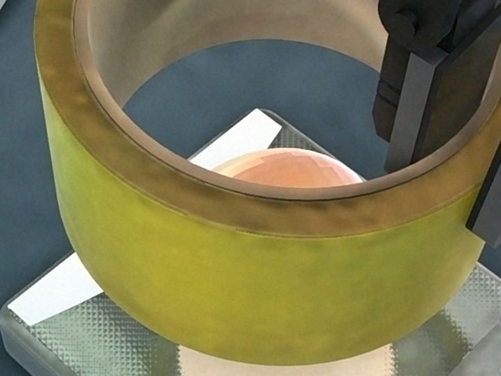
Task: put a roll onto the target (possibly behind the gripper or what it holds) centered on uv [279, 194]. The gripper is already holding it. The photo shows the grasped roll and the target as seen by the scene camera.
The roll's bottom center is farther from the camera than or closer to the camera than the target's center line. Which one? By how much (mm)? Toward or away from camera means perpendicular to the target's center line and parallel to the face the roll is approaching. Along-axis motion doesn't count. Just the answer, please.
farther, 6 mm
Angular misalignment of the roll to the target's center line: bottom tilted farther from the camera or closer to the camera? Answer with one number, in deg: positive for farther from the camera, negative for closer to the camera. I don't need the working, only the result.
1
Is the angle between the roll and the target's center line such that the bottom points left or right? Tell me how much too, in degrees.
0 degrees
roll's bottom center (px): (275, 169)
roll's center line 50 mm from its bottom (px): (293, 25)
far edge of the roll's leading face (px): (296, 10)
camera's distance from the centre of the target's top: 27.4 cm
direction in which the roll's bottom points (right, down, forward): [-0.05, 0.55, 0.83]
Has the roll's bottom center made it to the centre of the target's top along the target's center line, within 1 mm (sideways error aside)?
yes
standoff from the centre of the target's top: 1 mm
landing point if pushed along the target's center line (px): (275, 172)
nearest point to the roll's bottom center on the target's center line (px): (279, 192)
